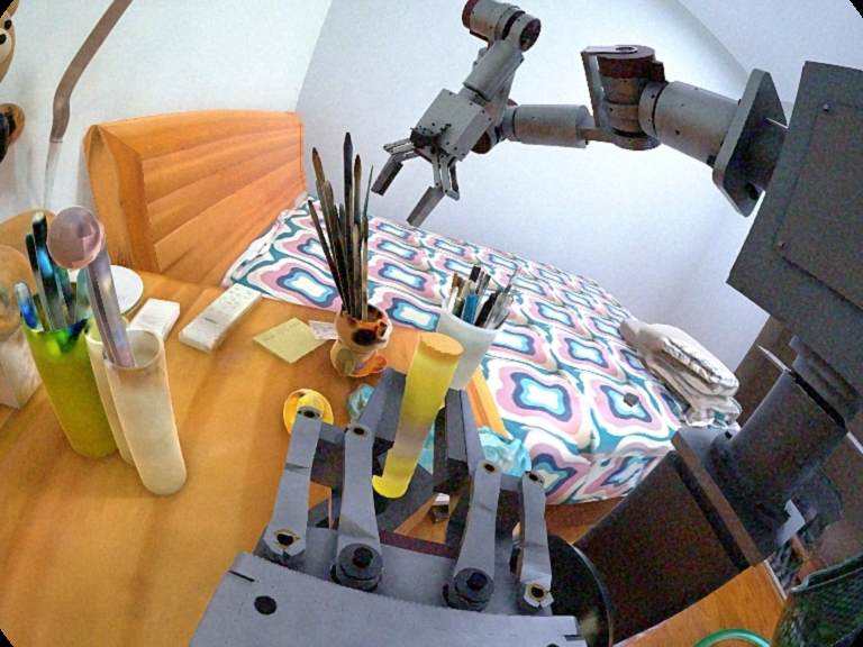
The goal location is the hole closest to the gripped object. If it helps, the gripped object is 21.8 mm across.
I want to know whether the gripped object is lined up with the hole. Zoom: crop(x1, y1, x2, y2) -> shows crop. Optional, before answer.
crop(310, 380, 470, 540)
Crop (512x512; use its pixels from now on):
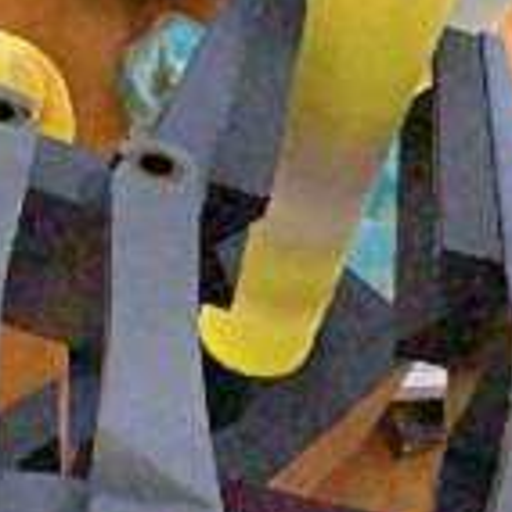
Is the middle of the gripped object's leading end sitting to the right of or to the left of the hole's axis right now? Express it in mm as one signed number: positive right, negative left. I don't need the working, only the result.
6.0
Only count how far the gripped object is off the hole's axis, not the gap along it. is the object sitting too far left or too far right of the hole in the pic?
too far right
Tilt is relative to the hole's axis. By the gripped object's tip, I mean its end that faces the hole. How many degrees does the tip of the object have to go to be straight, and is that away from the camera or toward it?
7°, away from the camera
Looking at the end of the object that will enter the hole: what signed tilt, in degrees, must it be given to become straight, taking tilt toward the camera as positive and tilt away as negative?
-7°
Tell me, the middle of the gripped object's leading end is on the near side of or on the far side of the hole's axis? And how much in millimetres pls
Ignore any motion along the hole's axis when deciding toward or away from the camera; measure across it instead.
4.4 mm to the far side
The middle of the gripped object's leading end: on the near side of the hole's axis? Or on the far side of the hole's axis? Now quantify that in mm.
4.4 mm to the far side
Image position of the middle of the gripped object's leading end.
(253, 335)
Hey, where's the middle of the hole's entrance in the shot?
(198, 384)
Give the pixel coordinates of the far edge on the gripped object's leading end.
(269, 300)
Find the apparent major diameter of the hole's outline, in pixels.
112
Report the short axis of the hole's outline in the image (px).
88
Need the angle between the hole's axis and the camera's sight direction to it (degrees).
33
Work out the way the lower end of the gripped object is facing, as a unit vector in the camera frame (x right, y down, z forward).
[-0.31, 0.89, 0.34]
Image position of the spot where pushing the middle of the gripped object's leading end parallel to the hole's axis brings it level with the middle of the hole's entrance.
(232, 380)
